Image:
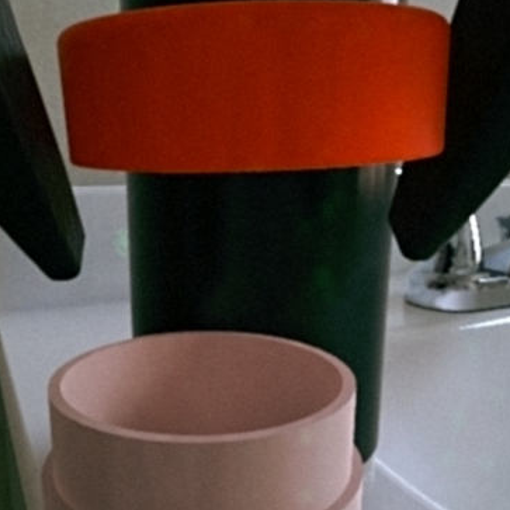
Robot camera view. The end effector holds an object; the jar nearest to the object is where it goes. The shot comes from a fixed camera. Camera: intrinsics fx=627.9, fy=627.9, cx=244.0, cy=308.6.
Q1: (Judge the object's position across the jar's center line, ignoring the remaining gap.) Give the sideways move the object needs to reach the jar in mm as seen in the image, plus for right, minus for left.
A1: -8 mm

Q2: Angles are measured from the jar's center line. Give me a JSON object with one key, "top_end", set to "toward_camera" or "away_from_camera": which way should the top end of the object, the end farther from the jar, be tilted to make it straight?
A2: {"top_end": "away_from_camera"}

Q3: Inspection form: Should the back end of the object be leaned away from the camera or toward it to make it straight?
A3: The back end should be leaned 3.0° away from the camera.

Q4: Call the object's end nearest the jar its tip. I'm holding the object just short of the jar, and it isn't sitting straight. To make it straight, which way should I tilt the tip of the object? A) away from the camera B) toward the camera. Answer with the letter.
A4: B

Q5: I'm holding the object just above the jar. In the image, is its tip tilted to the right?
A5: Yes

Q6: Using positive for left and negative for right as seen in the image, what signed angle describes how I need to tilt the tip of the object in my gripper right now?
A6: 2.5°
